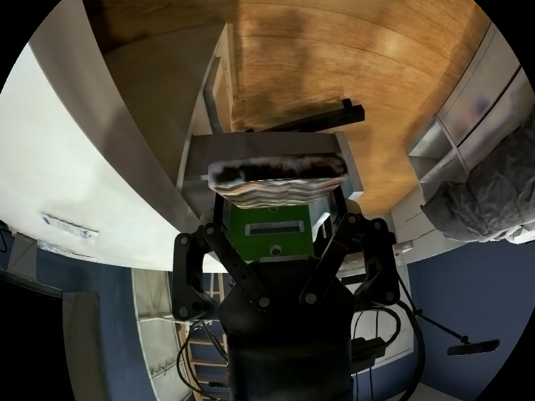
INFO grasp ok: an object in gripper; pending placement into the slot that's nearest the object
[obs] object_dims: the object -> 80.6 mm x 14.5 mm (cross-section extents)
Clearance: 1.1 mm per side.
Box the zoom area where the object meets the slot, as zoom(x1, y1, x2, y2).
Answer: zoom(140, 40, 350, 250)
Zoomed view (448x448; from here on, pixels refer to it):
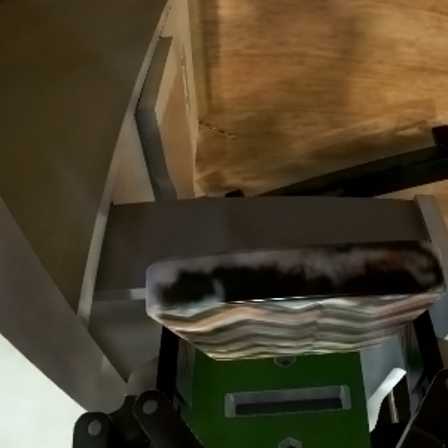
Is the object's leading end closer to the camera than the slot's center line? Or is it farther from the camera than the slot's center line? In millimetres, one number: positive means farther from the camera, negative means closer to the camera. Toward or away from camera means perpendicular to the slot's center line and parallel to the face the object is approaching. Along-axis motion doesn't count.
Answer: -1
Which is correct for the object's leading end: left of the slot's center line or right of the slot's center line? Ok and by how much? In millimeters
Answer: right, 8 mm
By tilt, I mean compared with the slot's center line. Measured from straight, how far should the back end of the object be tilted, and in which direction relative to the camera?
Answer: 16°, away from the camera
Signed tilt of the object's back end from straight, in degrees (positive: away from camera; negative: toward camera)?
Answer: -16°
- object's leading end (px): (295, 341)
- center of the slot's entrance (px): (287, 401)
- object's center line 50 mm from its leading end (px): (295, 319)
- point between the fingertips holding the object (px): (292, 280)
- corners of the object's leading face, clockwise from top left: (218, 332), (369, 321), (372, 350), (219, 361)
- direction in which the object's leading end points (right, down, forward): [0.05, 0.16, 0.99]
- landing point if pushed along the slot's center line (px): (299, 401)
